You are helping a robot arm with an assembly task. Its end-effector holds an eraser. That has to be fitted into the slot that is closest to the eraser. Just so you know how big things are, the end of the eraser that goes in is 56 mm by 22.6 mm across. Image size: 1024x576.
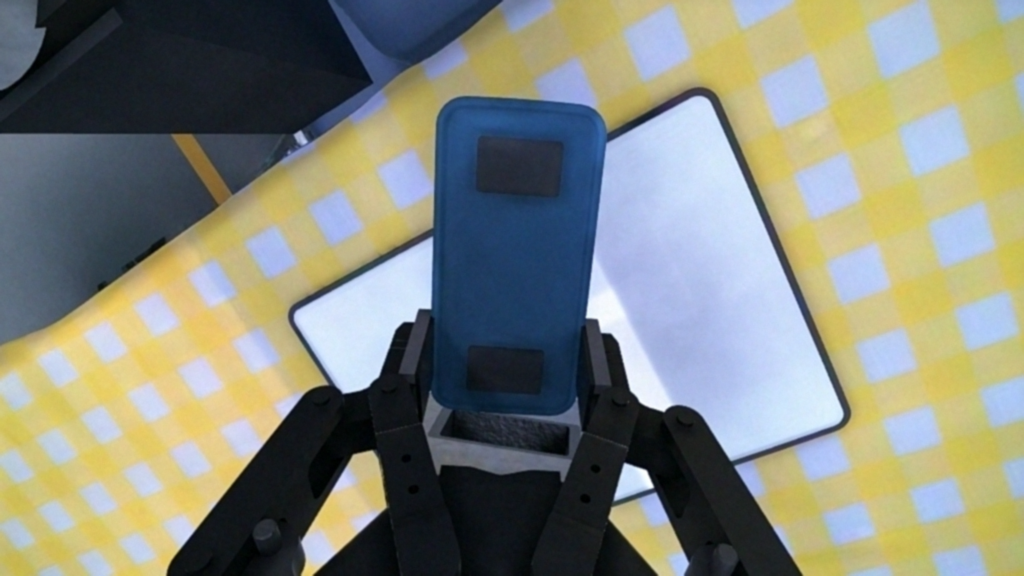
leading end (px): [502, 400]
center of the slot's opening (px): [507, 430]
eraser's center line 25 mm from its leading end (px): [506, 342]
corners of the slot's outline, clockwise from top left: [452, 408], [570, 426], [568, 456], [438, 435]
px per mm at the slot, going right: 2.2
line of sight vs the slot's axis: 57°
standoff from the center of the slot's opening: 26 mm
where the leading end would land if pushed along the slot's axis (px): [497, 454]
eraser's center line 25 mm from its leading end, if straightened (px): [507, 343]
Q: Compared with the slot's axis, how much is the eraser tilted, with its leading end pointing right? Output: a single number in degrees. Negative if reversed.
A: 1
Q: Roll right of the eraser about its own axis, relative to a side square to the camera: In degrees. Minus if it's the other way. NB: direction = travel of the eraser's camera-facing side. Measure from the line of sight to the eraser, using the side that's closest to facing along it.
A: 1
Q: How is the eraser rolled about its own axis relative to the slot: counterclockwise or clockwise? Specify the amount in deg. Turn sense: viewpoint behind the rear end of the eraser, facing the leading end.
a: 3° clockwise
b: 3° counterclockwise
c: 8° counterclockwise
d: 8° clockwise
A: c
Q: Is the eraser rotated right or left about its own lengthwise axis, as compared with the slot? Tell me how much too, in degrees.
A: 8° right
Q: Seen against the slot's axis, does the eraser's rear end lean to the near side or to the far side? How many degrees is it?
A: 1° to the far side
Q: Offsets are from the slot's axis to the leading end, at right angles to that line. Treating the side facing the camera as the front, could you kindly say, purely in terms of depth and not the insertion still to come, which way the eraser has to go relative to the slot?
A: Toward the back
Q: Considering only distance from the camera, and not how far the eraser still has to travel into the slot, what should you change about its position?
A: Move it farther from the camera
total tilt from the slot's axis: 2°
